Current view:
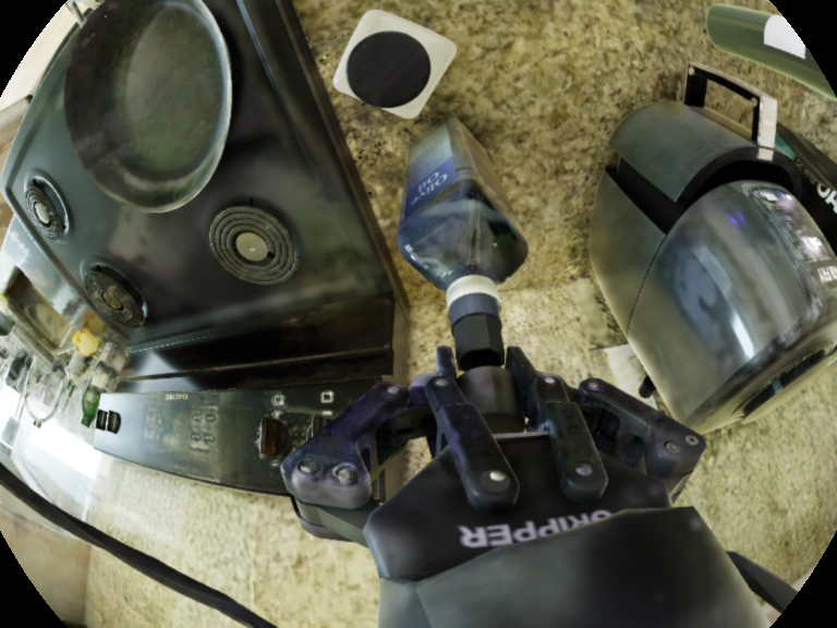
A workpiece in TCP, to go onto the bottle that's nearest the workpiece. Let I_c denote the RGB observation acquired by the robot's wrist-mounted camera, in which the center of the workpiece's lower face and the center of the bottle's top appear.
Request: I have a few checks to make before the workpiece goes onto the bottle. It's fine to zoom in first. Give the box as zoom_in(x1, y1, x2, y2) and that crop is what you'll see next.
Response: zoom_in(410, 300, 580, 470)
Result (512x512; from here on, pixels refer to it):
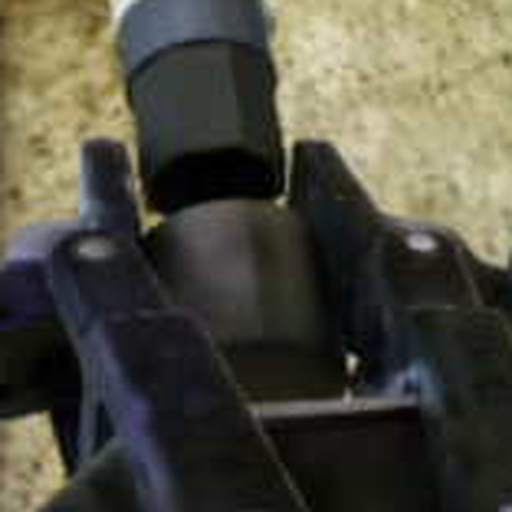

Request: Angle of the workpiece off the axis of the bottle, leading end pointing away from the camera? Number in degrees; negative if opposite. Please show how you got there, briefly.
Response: Leading end at (224, 267)
20 mm back along its center line: (238, 371)
If it were straight, that would be at (236, 383)
The difference has a component of 9.0 px nearer to the camera
At about 2.41 px/mm, that's 9.0 / 2.41 = 3.7 mm
Its back end leans asin(3.7 / 20) = 11° that way, so its leading end points further from the camera
So: 11

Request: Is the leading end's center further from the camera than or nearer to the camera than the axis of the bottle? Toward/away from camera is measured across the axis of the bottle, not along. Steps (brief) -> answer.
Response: Leading end at (224, 267), bottle at (214, 186)
Gap along the axis ≈ 17.0 mm
Pushed straight on, it lands at (213, 178)
Its miss has a component of 7.7 px nearer to the camera
Scale that way ≈ 3.18 px/mm
Offset = 7.7 / 3.18 = 2.4 mm
So: nearer
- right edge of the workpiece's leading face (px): (323, 251)
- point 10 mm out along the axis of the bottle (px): (220, 237)
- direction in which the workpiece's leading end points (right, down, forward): [0.03, -0.61, 0.79]
